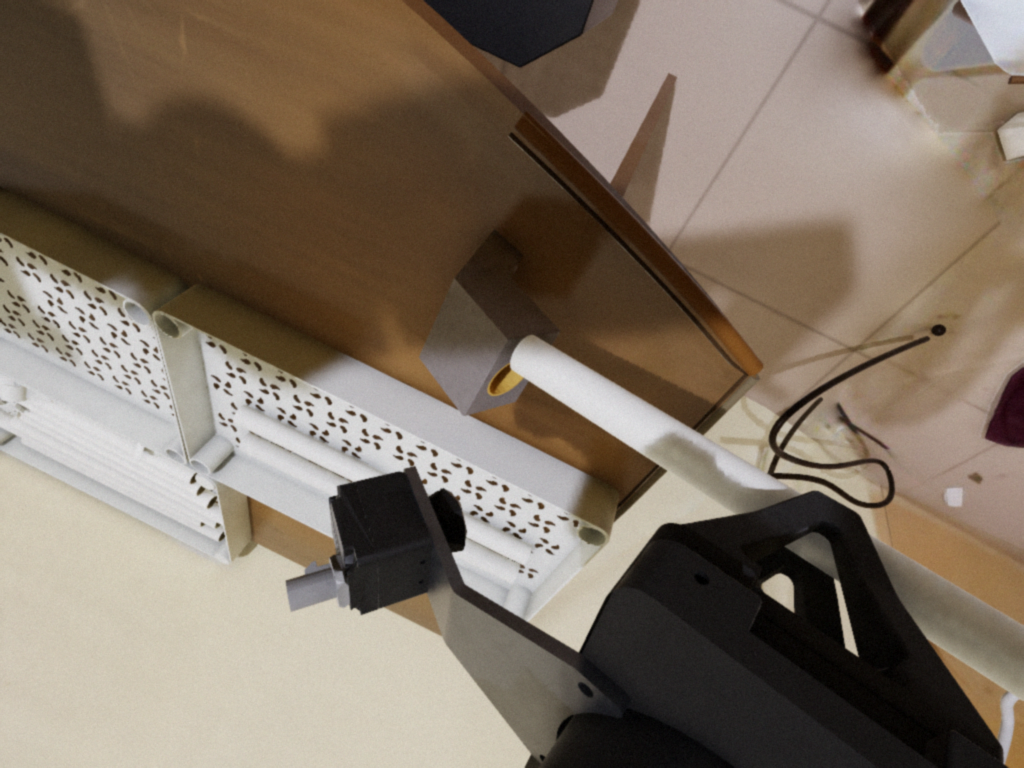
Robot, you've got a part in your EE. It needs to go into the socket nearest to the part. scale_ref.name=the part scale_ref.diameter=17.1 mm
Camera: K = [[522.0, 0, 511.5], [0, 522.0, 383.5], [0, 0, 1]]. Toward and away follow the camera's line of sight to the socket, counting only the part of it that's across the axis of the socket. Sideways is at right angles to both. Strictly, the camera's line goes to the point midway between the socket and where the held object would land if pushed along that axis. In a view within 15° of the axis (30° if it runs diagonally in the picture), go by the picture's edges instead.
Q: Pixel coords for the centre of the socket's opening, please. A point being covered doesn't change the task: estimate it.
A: [509, 377]
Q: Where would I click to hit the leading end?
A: [523, 353]
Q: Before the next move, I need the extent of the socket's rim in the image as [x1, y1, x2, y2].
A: [489, 359, 528, 394]
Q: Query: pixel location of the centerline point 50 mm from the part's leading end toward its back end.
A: [624, 415]
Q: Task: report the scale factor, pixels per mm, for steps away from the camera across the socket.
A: 0.9
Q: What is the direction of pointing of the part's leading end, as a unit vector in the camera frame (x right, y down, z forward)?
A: [-0.74, -0.49, 0.45]
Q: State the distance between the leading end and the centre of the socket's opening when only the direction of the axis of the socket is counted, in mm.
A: 4 mm
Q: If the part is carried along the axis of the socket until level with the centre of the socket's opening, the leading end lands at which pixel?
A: [518, 347]
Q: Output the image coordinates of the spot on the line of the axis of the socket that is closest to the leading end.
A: [514, 383]
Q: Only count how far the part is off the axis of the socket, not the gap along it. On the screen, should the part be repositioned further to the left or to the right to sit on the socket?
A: It should be repositioned further to the left.
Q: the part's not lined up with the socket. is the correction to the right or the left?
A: to the left
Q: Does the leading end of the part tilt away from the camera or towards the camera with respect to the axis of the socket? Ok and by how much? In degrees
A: Away, 3 degrees
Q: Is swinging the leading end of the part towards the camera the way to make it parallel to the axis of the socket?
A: Yes
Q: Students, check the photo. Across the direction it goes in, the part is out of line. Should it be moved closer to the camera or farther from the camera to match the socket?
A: Farther
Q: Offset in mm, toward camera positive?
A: 17 mm
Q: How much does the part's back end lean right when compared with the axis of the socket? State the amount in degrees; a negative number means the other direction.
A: +15
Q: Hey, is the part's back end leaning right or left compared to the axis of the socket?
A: Right
